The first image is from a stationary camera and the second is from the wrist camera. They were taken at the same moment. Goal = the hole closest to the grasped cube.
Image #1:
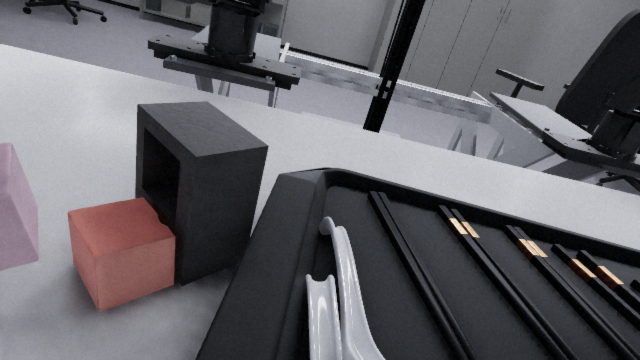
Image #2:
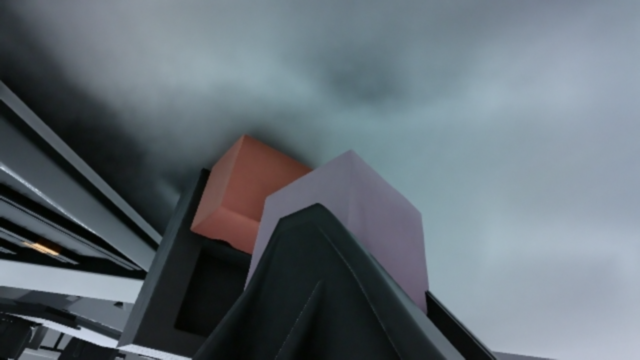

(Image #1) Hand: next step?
Swing the grasped cube's rear end 16 degrees nearer to the camera, pivoting on its leading end. Turn it 3 degrees anticlockwise, as seen from its rear end. Then guide it straight in.
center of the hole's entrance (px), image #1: (159, 175)
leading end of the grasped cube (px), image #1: (26, 200)
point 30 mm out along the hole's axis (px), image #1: (90, 188)
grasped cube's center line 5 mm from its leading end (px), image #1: (10, 203)
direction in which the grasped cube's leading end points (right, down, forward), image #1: [0.85, -0.21, 0.48]
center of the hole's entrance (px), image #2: (233, 294)
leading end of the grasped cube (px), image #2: (297, 269)
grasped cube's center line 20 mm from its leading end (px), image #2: (348, 249)
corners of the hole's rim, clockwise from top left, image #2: (205, 238), (282, 267), (262, 352), (172, 328)
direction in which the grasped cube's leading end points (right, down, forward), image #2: [-0.73, 0.40, 0.55]
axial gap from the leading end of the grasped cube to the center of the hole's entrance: 52.6 mm
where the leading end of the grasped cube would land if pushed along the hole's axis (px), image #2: (232, 294)
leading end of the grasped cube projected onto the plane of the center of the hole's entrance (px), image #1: (159, 176)
